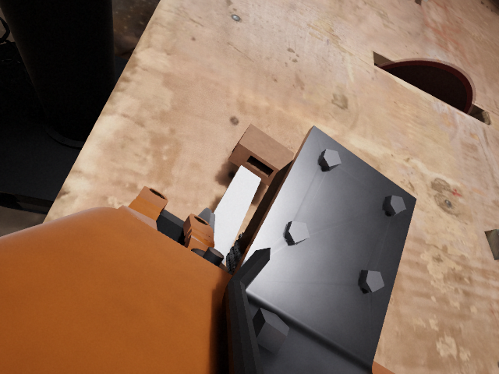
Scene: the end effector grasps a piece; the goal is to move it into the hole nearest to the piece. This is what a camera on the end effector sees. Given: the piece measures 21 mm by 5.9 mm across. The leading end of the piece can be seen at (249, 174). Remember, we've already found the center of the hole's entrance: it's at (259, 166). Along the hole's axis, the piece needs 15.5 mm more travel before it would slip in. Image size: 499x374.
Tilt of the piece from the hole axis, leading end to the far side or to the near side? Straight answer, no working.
near side
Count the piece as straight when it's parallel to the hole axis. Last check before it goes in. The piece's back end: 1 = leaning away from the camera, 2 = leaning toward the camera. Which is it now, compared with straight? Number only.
1
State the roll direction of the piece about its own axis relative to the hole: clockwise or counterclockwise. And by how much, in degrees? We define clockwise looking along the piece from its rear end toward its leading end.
clockwise, 1 degree
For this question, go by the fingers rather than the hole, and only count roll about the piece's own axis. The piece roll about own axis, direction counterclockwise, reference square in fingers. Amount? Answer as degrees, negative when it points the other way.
0
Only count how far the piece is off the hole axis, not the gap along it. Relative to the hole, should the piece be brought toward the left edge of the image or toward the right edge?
It should be brought toward the right edge.
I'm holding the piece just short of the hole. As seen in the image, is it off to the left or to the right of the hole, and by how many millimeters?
To the left, 6 mm
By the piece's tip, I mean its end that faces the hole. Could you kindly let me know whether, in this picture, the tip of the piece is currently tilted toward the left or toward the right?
The tip is tilted toward the right.
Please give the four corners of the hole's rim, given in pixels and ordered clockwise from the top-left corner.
(250, 155), (274, 170), (268, 177), (245, 162)
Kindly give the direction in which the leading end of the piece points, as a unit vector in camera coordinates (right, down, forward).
[0.28, -0.59, 0.76]
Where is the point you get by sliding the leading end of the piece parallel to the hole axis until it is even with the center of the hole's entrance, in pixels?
(253, 165)
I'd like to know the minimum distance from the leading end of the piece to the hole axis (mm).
6 mm
